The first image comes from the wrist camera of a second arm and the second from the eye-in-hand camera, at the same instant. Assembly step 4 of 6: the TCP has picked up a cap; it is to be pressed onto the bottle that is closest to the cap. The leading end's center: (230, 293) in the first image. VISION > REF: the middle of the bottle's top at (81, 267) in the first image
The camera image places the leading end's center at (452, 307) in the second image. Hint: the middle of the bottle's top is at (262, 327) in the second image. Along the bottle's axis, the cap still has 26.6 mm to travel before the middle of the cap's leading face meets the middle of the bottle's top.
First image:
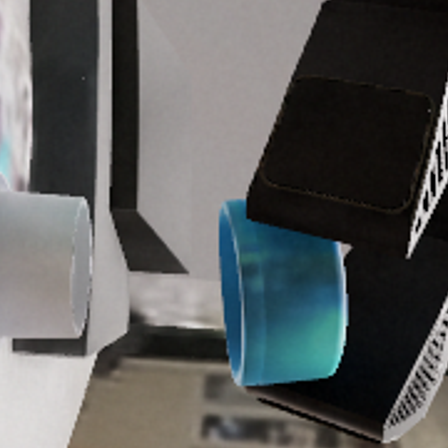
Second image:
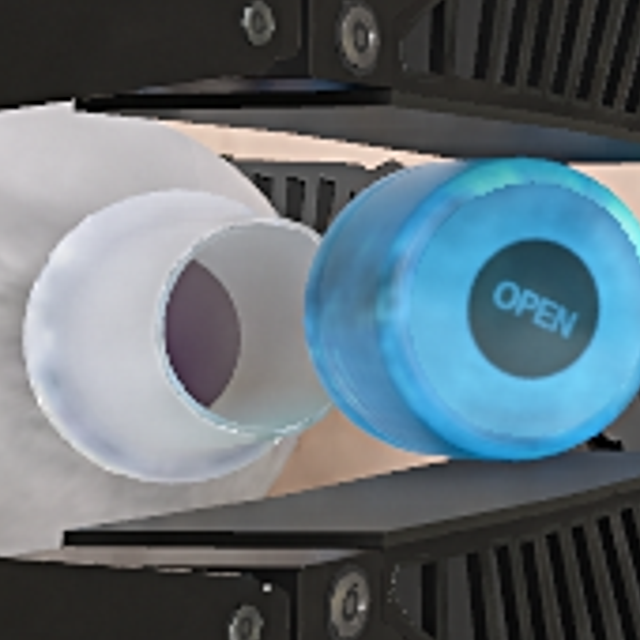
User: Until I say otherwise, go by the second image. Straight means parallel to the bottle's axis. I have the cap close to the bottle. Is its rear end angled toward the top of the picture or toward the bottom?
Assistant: Bottom

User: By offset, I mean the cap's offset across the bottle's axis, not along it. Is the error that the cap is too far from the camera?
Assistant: Yes

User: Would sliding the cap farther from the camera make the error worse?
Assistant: Yes

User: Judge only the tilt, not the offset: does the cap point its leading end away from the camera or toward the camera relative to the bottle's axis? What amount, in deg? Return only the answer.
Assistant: 9° away

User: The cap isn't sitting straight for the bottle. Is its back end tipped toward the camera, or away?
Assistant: Toward
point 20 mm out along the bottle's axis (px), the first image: (193, 273)
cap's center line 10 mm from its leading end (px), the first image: (287, 289)
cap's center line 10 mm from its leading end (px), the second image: (500, 308)
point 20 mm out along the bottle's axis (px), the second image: (370, 315)
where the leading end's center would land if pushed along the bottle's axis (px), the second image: (307, 323)
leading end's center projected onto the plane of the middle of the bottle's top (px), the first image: (77, 284)

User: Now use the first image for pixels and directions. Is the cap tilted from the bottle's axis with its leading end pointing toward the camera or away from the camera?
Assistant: toward
